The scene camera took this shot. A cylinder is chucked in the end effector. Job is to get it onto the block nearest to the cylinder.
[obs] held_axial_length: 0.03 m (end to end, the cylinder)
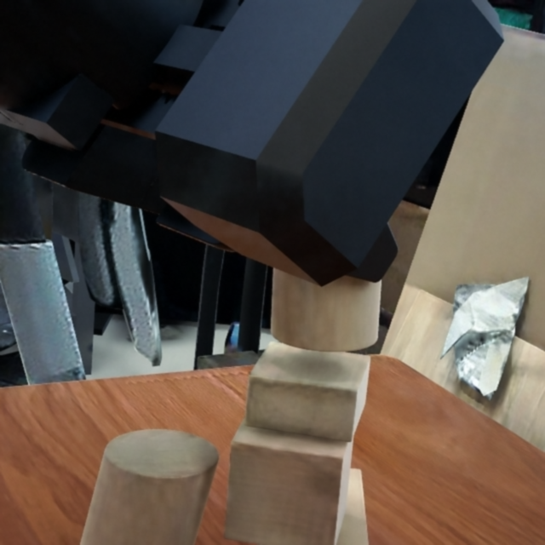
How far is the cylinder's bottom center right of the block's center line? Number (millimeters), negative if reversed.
+2.5
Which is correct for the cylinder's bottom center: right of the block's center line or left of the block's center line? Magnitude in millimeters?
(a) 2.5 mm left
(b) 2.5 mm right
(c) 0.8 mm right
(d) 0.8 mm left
b
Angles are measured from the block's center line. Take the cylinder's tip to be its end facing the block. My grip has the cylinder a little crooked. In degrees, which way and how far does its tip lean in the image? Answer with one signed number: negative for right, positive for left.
-2°
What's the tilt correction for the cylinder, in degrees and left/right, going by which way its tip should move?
2° left
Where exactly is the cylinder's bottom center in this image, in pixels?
(323, 335)
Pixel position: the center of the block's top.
(311, 364)
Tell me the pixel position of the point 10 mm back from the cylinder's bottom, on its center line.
(326, 300)
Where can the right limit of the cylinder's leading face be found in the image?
(377, 339)
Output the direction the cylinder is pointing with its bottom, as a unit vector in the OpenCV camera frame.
[-0.05, 0.97, 0.25]
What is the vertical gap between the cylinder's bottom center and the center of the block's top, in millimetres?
8.2 mm
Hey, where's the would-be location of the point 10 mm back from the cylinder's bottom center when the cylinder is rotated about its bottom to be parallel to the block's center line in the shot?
(327, 300)
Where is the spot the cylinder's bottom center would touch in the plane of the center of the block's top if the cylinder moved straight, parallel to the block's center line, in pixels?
(321, 364)
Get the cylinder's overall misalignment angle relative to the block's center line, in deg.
2 degrees
